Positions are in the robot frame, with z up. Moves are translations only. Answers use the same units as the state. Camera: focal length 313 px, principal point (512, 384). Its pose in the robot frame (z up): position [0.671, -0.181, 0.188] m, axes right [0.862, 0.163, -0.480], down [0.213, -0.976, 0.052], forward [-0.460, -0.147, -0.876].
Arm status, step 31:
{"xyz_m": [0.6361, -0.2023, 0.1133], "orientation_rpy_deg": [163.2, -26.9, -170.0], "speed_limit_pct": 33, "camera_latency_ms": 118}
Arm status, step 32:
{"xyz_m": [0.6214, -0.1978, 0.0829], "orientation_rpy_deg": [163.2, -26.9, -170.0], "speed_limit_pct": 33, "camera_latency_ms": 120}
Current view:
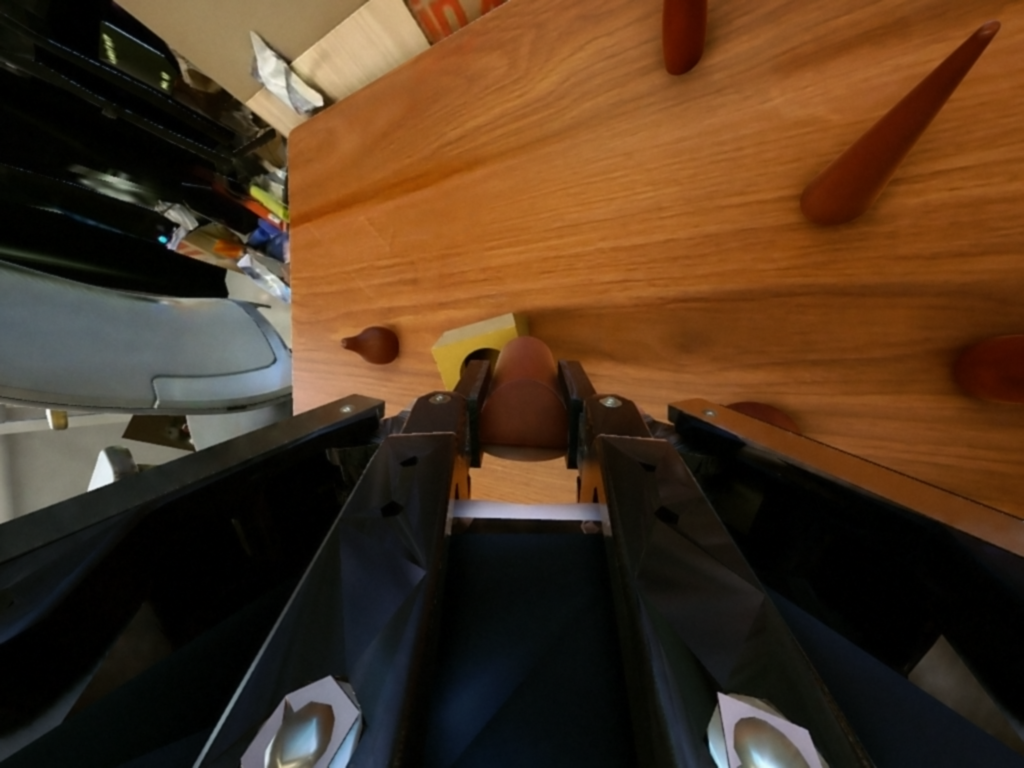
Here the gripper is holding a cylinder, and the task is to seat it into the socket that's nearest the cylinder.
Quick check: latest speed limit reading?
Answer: 33%
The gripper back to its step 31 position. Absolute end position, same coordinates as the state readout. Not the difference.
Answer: [0.6361, -0.2023, 0.1133]
